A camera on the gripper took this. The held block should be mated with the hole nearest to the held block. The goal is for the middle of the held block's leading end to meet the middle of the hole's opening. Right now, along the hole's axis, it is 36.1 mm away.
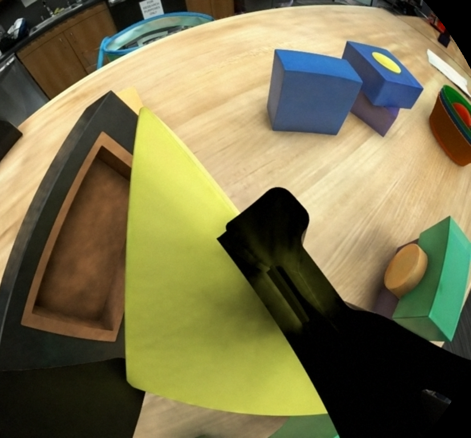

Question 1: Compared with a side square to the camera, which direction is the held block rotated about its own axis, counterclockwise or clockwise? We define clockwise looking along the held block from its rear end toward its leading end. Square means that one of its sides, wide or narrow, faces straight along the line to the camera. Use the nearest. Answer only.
counterclockwise
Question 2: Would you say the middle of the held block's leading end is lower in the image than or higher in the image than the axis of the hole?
higher
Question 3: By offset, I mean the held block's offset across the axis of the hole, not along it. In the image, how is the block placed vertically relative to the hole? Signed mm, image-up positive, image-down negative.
+0.7 mm
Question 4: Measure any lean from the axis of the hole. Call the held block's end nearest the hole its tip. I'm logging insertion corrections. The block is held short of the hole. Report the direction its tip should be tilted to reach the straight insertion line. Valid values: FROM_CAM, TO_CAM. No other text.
FROM_CAM
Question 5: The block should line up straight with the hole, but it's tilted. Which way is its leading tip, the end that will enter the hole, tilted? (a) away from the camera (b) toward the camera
b
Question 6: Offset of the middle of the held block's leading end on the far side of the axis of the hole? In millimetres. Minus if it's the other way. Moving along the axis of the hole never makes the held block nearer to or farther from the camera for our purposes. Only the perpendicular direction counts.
-3.6
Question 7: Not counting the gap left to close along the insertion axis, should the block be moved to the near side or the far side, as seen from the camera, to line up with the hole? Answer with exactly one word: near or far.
far
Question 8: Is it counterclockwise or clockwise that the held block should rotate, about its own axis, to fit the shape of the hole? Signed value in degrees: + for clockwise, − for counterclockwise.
28
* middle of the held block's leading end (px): (155, 253)
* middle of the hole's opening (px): (103, 244)
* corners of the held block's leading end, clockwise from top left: (138, 105), (183, 145), (166, 323), (125, 385)
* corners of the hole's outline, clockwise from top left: (101, 144), (161, 191), (112, 331), (30, 315)
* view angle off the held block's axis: 71°
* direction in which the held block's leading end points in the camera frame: [-0.96, -0.12, 0.24]
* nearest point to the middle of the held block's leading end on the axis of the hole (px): (163, 257)
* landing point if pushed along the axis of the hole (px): (96, 240)
